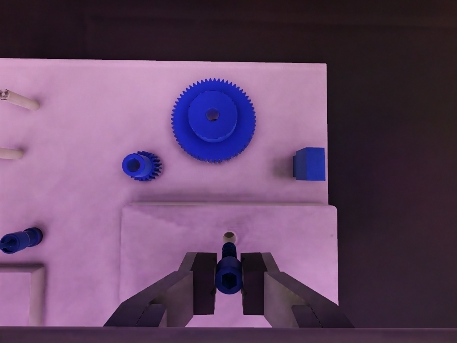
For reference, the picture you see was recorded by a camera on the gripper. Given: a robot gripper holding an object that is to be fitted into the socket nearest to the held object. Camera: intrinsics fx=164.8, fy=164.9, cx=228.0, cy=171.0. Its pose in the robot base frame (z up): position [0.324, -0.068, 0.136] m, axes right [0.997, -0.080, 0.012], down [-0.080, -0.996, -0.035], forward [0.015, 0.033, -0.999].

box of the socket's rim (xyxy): [222, 231, 235, 245]
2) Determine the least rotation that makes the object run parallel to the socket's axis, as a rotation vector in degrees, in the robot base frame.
[-4, 1, 0]
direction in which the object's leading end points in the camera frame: [0.01, -0.04, 1.00]
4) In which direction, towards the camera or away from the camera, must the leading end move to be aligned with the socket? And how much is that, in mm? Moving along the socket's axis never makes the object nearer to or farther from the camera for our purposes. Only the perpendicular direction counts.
away, 0.2 mm
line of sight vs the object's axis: 27 degrees
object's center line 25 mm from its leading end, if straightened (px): (230, 272)
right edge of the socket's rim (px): (235, 238)
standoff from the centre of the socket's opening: 16.3 mm
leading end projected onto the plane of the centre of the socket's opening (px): (228, 238)
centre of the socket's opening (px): (229, 238)
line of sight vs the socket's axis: 20 degrees
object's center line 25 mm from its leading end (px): (228, 277)
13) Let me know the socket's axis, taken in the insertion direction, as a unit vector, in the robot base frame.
[0.00, 0.00, -1.00]
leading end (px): (229, 248)
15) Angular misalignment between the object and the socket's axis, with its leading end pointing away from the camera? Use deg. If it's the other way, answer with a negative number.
-4
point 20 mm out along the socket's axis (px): (229, 251)
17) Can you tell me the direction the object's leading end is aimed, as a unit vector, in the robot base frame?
[0.03, 0.07, -1.00]
